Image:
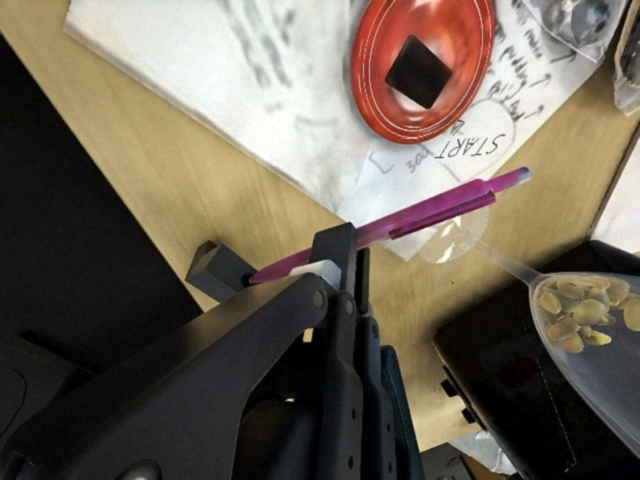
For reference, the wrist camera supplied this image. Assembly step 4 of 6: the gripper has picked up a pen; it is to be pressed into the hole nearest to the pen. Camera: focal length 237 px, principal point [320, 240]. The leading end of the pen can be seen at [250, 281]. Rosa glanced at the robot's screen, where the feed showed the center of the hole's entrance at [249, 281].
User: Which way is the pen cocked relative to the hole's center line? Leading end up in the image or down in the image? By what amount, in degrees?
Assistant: 0°
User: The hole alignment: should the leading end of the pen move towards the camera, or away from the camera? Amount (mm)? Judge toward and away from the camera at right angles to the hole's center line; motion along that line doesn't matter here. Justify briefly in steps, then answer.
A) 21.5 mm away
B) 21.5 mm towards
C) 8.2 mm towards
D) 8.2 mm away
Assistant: Leading end at [250, 281], hole at [249, 281]
Gap along the axis ≈ 12.6 mm
Pushed straight in, it lands at [239, 285]
Its miss has a component of 10.9 px towards the camera
Scale that way ≈ 1.33 px/mm
Offset = 10.9 / 1.33 = 8.2 mm
Answer: D
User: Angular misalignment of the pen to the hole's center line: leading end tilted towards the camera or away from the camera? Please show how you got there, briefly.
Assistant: If it were straight, the pen would be seen about 36° from end-on
It's seen about 48° from end-on
Its rear end leans 48 - 36 = 12° away from the camera, so its leading end points towards the camera
Answer: towards
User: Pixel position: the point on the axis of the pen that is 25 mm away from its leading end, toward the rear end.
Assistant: [282, 269]
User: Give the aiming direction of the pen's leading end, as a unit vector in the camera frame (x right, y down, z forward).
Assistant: [-0.85, 0.35, 0.40]
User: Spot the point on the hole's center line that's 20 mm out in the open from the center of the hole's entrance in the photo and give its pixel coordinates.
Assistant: [267, 274]
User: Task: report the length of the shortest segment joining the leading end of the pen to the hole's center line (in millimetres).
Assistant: 8.2
